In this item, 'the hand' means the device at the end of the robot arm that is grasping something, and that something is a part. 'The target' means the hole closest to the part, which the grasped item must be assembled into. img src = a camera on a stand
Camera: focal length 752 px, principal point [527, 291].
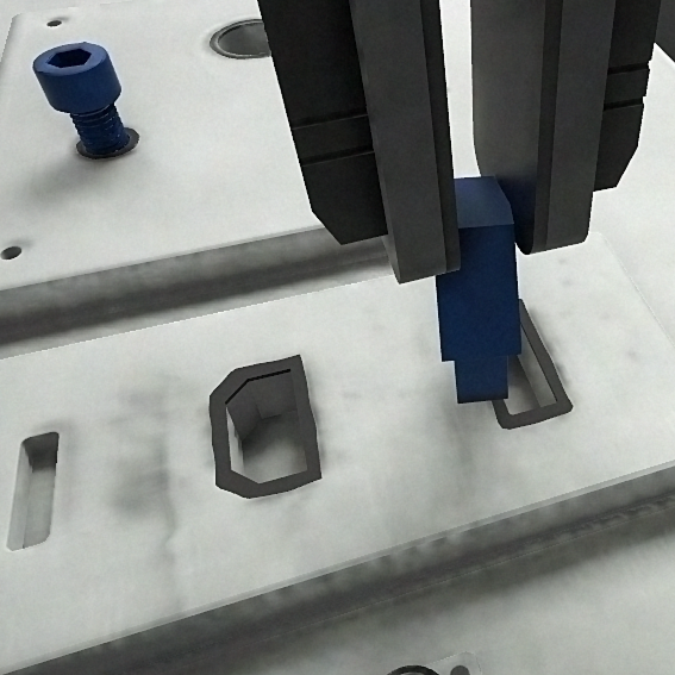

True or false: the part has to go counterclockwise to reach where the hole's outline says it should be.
True.

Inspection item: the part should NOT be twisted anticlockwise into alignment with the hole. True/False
False

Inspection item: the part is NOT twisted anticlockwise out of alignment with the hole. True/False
True

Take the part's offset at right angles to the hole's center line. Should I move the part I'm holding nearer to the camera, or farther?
I should move it farther.

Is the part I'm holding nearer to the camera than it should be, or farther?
It's nearer than it should be.

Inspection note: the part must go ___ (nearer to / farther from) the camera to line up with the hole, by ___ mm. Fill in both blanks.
Farther from, 4.5 mm

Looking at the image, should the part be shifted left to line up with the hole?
No

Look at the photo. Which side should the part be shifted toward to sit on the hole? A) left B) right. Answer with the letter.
B

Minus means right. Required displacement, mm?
-5.3 mm
